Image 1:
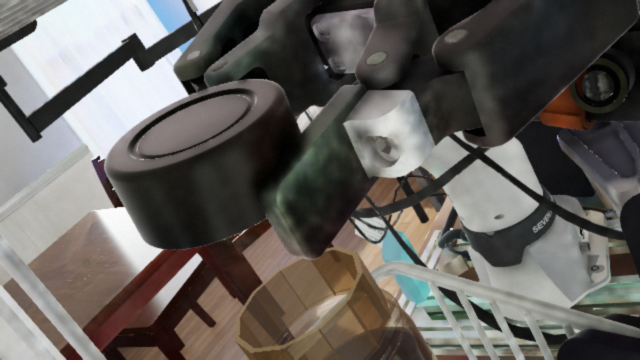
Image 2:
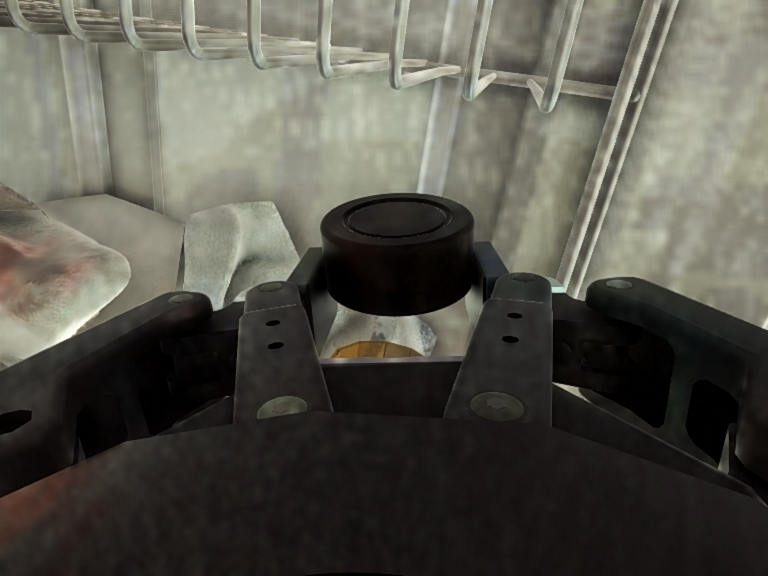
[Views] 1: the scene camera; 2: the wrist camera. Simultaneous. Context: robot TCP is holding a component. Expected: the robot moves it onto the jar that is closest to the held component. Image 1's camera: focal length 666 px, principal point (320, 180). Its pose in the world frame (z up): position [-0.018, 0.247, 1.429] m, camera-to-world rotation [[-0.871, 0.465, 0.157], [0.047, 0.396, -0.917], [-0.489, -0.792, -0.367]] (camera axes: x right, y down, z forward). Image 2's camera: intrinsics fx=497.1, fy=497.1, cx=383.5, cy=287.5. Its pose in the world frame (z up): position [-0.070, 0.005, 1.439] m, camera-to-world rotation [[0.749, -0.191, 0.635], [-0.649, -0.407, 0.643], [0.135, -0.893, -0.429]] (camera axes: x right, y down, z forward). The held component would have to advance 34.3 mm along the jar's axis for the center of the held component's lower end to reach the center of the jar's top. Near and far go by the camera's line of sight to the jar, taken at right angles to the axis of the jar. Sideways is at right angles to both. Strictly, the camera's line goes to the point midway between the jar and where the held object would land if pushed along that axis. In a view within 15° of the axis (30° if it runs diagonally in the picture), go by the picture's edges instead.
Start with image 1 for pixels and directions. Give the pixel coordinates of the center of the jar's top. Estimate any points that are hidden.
(297, 295)
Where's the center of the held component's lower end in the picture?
(225, 192)
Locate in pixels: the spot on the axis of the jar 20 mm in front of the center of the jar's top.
(256, 237)
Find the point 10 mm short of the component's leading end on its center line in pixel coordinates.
(209, 157)
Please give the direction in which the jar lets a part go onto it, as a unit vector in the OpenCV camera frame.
[0.49, 0.79, 0.37]
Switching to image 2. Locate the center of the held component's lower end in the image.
(399, 277)
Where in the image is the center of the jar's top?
(384, 371)
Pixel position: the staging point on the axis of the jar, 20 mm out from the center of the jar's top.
(392, 319)
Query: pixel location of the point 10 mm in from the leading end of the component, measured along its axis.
(398, 247)
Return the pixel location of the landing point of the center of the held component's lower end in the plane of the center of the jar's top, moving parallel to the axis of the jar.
(383, 371)
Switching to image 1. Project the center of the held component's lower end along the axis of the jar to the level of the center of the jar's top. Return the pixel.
(297, 295)
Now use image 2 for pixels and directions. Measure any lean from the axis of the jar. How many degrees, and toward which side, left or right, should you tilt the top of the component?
10 degrees, right
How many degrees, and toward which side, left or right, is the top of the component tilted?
10 degrees, left
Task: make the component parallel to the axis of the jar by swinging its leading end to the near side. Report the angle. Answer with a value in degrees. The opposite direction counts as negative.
4
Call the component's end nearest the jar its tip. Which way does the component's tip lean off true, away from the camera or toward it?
Away
